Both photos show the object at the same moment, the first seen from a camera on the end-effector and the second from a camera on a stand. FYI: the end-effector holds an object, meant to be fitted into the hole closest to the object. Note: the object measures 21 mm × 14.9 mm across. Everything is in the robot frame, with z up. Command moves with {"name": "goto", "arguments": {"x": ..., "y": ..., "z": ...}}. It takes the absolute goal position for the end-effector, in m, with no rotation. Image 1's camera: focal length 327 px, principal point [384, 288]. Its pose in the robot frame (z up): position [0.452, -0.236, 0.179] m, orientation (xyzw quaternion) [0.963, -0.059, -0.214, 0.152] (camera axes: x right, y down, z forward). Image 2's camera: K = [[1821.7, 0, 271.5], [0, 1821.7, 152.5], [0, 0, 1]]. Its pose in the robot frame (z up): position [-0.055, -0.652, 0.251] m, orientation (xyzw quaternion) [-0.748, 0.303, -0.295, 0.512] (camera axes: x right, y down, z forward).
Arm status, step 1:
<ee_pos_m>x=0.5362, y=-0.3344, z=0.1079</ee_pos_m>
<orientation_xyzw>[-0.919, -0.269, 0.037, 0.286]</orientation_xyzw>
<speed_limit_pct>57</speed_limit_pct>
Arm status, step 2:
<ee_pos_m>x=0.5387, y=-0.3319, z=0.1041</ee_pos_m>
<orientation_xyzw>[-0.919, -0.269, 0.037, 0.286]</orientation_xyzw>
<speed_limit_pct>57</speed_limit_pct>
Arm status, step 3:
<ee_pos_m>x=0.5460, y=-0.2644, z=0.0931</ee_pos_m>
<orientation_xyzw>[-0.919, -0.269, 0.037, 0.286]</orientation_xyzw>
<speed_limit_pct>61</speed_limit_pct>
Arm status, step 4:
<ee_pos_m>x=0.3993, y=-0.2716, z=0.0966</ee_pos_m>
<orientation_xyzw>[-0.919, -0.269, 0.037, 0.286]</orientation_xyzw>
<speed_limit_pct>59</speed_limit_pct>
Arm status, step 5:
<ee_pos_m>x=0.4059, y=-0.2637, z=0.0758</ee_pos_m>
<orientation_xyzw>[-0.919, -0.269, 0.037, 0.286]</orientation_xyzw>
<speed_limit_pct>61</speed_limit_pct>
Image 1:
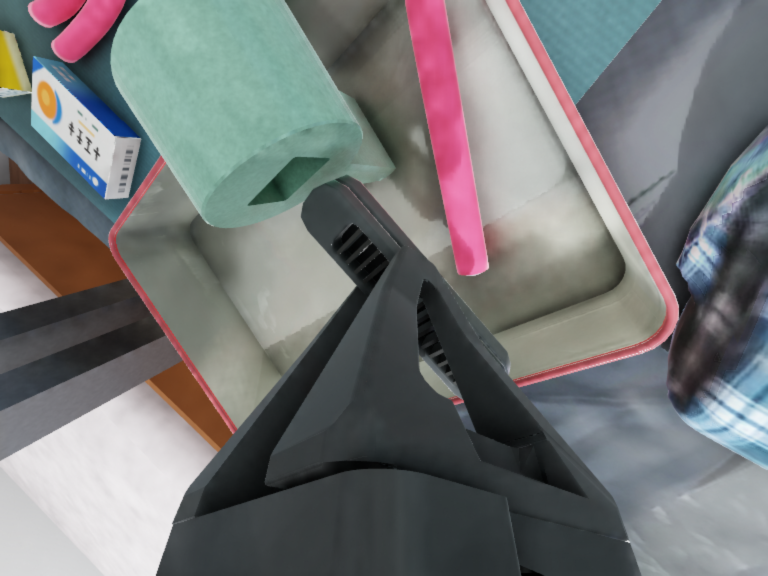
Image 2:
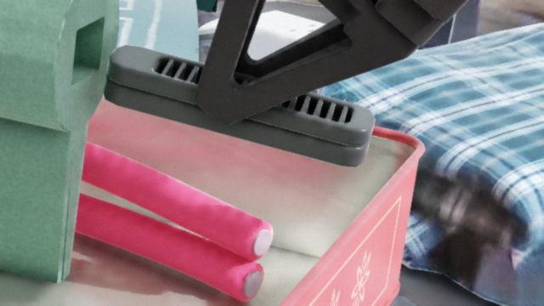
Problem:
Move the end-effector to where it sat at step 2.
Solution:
{"name": "goto", "arguments": {"x": 0.5387, "y": -0.3319, "z": 0.1041}}
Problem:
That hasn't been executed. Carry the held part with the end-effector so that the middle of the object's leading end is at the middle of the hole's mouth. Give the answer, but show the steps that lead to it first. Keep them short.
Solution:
Now at x=0.4059, y=-0.2637, z=0.0758
Move by x=-0.0065, y=0.0044, z=0.0067
x: 0.4059 - 0.0065 = 0.3994
y: -0.2637 + 0.0044 = -0.2593
z: 0.0758 + 0.0067 = 0.0825
Final answer: {"name": "goto", "arguments": {"x": 0.3994, "y": -0.2593, "z": 0.0825}}
